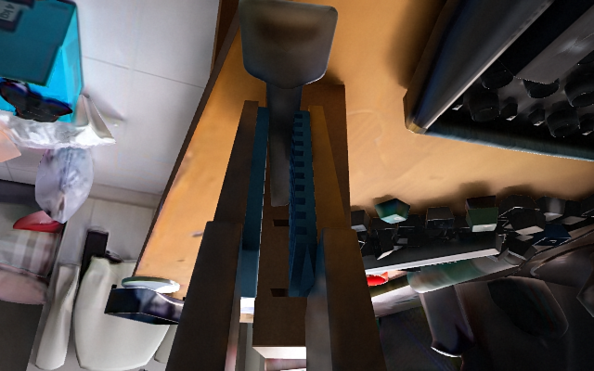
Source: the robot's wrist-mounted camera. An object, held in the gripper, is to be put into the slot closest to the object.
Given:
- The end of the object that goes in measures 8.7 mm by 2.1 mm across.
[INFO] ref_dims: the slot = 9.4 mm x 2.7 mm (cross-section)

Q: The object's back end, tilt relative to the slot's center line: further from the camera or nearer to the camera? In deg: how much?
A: further, 25 degrees
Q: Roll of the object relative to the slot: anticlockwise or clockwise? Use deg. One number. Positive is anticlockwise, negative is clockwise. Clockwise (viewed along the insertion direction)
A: 1
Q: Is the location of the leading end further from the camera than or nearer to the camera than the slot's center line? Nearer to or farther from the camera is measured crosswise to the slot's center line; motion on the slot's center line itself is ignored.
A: nearer
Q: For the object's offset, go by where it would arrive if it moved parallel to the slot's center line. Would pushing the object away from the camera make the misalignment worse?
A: No
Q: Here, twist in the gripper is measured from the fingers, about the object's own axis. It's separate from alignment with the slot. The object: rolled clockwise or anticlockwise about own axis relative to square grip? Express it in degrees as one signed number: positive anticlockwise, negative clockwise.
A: 0
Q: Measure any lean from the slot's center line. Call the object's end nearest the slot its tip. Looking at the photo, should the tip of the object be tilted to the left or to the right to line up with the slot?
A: To the right.
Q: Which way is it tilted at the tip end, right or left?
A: left
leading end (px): x=279, y=205
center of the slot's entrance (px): x=285, y=222
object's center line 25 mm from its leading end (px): x=283, y=135
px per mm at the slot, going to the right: 2.8
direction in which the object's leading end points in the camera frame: [-0.07, 0.79, 0.61]
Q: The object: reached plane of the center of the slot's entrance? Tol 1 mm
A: no
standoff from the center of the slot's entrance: 22.7 mm
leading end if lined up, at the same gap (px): x=282, y=196
